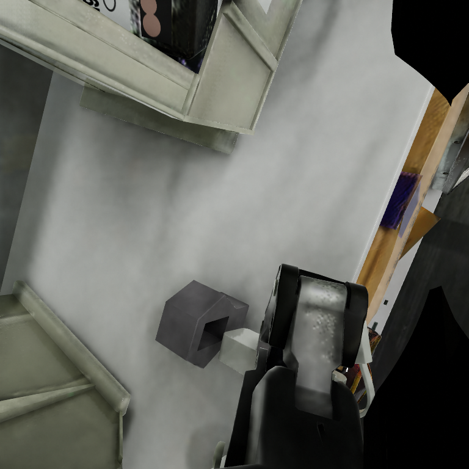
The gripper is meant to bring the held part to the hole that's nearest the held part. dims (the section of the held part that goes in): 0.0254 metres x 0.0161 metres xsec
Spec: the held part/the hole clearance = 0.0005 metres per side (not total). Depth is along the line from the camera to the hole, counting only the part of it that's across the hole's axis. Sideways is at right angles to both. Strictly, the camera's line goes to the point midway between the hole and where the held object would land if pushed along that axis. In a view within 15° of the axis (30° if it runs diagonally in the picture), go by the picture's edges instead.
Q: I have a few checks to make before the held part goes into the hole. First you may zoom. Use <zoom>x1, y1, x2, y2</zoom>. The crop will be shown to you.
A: <zoom>190, 280, 290, 380</zoom>
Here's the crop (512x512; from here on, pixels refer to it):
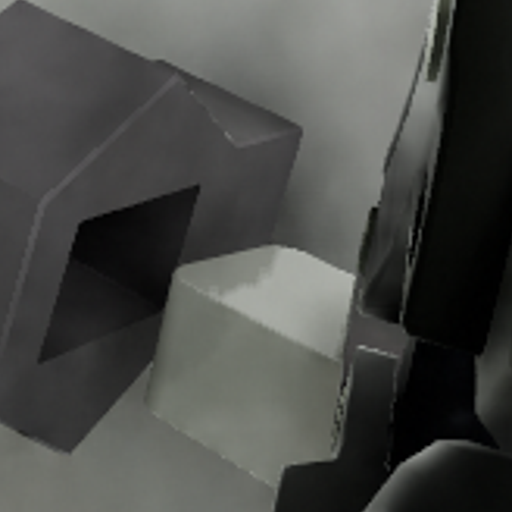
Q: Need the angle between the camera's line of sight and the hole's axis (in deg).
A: 64 degrees
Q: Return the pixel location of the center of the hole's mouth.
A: x=124, y=268
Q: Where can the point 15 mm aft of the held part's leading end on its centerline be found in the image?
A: x=304, y=368
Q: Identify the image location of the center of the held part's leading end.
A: x=208, y=316
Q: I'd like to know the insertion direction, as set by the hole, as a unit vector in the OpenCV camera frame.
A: [-0.82, -0.28, 0.50]
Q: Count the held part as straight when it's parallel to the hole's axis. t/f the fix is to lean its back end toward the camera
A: false
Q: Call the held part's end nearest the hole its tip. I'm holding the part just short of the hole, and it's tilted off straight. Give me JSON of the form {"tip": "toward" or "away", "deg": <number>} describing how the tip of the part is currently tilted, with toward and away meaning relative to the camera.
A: {"tip": "away", "deg": 9}
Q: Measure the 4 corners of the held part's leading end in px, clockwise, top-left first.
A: x=163, y=266, x=276, y=241, x=249, y=361, x=134, y=398
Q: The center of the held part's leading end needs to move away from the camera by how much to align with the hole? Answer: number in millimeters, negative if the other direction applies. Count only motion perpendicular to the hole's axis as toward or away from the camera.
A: -13.3
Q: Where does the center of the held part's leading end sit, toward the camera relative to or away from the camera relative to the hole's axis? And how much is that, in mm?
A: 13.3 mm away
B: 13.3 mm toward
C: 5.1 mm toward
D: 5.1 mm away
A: A
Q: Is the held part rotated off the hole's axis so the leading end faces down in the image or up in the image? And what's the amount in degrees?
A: down, 1 degree
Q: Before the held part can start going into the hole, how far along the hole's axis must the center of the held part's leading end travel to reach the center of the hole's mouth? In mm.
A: 6.7 mm
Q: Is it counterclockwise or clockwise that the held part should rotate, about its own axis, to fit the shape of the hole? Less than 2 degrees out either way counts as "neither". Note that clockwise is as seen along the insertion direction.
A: neither
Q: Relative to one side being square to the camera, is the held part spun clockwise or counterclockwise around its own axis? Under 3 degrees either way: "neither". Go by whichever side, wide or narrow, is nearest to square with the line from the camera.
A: counterclockwise
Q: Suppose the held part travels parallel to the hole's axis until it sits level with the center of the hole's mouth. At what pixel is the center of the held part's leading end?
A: x=165, y=291
